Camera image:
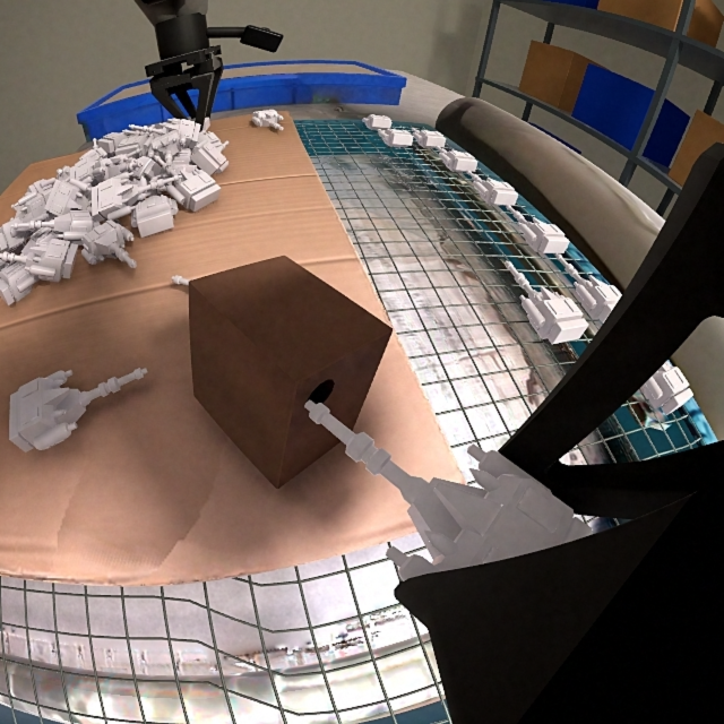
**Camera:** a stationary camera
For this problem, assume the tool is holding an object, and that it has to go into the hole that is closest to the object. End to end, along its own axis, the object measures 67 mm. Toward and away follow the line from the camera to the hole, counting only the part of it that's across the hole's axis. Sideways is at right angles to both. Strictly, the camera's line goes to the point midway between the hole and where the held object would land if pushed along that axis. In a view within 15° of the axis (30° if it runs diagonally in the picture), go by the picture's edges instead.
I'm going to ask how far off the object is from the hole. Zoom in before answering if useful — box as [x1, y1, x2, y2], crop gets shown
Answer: [210, 360, 380, 530]
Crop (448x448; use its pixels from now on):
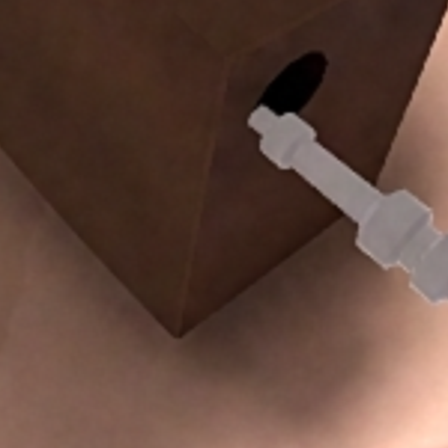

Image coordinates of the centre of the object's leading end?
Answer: [257, 115]

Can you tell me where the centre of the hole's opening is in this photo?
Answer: [289, 93]

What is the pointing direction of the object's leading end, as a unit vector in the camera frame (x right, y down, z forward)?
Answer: [-0.76, -0.55, 0.35]

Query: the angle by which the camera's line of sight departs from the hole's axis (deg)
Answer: 67.4 degrees

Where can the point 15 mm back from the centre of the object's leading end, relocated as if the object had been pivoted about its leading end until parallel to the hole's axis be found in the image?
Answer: [382, 225]

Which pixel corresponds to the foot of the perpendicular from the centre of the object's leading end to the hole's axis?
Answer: [301, 104]

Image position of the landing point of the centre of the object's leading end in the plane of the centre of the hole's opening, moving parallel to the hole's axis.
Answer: [244, 104]

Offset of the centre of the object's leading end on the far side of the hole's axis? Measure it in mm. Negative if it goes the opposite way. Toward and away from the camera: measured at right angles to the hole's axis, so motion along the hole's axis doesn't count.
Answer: -6.1

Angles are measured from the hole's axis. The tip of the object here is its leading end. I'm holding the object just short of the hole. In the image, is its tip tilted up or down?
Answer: Down

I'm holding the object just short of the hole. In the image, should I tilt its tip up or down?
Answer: Up
